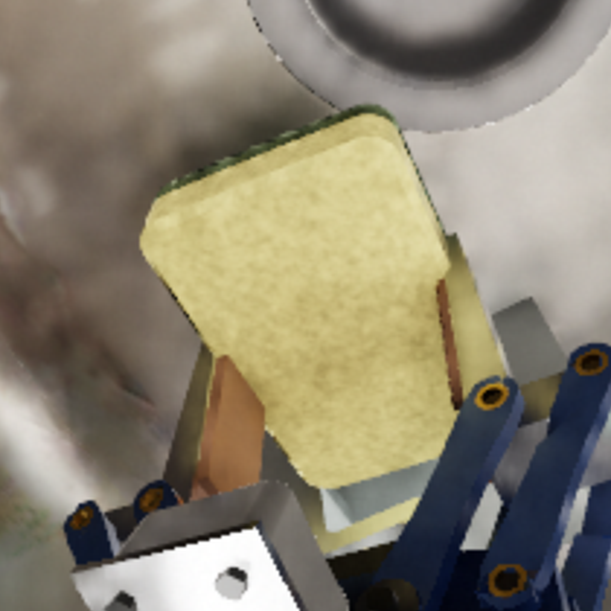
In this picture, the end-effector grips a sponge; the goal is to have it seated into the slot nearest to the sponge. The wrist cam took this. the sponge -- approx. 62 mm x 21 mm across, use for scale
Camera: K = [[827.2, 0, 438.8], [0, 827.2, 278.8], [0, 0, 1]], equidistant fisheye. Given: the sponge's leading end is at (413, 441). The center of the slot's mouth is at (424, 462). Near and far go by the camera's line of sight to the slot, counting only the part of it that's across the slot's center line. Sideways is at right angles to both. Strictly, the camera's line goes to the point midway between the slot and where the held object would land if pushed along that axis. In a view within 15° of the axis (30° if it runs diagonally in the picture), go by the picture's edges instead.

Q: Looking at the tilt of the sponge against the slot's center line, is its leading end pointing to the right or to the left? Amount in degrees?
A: Left, 0.9 degrees

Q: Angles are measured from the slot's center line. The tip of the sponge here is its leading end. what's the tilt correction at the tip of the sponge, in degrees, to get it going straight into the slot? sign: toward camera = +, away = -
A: +3.8°

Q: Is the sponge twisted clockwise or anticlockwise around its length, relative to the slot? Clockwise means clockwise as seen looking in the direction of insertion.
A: Clockwise

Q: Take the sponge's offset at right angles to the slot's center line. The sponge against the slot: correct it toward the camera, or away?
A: toward the camera

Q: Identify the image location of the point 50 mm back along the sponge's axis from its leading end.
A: (340, 314)

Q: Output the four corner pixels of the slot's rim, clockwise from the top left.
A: (319, 478), (518, 389), (541, 440), (327, 535)

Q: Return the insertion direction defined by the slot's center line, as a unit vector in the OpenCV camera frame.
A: [0.38, 0.76, 0.52]

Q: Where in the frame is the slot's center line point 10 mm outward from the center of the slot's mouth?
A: (410, 438)

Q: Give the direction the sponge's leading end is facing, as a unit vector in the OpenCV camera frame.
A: [0.34, 0.74, 0.57]

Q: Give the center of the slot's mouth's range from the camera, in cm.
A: 23.3 cm

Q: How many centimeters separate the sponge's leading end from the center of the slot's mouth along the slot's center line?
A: 0.33 cm

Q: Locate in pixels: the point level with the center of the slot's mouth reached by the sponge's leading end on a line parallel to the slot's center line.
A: (418, 449)

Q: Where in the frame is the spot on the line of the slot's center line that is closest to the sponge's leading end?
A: (419, 454)
